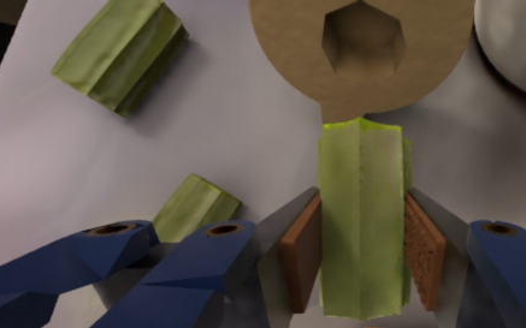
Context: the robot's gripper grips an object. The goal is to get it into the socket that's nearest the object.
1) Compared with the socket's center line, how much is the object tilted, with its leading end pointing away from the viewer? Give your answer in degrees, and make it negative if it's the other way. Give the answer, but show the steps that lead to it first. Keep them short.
If it were straight, the object would be seen about 61° from end-on
It's seen about 68° from end-on
Its rear end leans 68 - 61 = 7° away from the viewer, so its leading end points toward the viewer
=> -7
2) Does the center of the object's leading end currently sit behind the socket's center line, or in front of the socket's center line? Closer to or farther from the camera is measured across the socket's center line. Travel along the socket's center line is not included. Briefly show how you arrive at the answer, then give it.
Leading end at (362, 139), socket at (362, 49)
Gap along the axis ≈ 51.9 mm
Pushed straight in, it lands at (364, 25)
Its miss has a component of 24.3 px toward the viewer
Scale that way ≈ 2.07 px/mm
Offset = 24.3 / 2.07 = 11.7 mm
=> In front
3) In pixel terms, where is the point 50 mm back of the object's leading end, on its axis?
(362, 258)
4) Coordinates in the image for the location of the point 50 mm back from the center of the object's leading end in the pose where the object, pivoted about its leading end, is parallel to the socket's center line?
(360, 259)
